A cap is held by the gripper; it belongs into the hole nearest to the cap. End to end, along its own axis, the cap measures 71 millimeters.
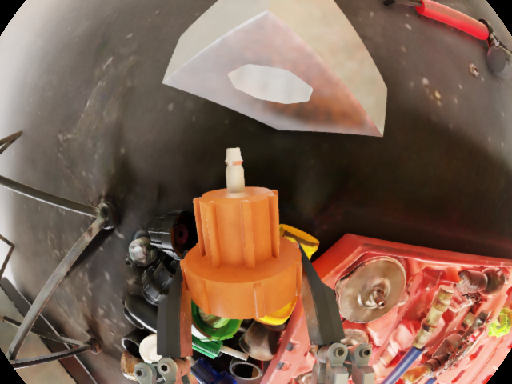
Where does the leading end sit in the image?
(233, 148)
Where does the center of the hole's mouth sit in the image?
(270, 86)
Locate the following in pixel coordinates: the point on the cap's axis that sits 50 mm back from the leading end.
(241, 248)
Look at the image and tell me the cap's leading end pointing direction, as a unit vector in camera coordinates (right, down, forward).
[-0.06, -0.99, -0.16]
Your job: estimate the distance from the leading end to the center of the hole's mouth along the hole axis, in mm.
34.5 mm
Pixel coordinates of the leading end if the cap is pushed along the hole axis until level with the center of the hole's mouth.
(250, 82)
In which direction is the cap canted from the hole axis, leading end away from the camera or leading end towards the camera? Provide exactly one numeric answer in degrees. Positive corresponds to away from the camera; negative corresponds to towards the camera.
-2.6
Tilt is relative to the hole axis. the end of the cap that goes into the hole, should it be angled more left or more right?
right
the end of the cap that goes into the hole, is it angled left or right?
left
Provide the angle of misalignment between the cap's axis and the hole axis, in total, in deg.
17.0 deg
